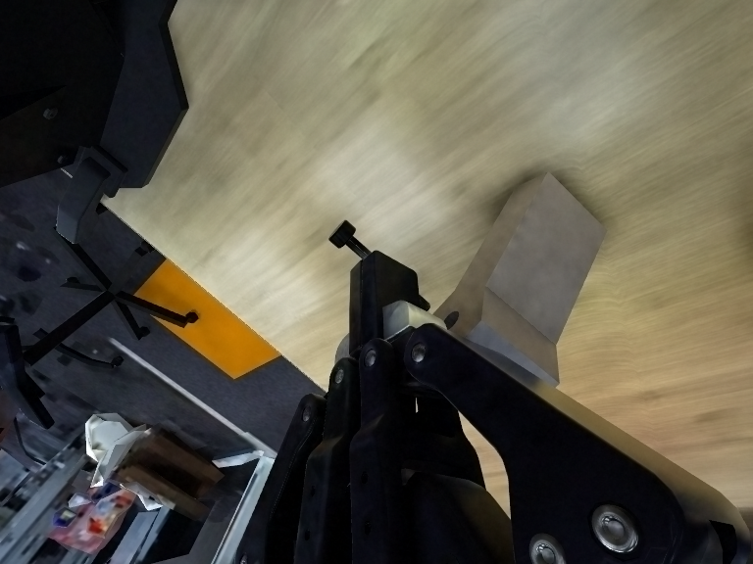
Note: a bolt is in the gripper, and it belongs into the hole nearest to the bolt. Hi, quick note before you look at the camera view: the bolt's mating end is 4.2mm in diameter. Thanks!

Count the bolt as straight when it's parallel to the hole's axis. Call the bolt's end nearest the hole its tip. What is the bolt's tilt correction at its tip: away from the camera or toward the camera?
The tip needs 2° toward the camera.
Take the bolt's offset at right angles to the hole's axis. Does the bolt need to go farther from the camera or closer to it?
Closer to the camera, by 4.9 mm.
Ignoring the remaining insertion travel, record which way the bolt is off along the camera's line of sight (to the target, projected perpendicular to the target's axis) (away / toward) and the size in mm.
Away, 4.9 mm
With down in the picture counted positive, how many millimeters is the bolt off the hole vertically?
1.8 mm
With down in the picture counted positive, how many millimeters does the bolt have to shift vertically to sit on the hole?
-1.8 mm
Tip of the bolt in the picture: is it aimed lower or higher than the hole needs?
lower
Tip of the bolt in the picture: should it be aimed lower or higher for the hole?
higher
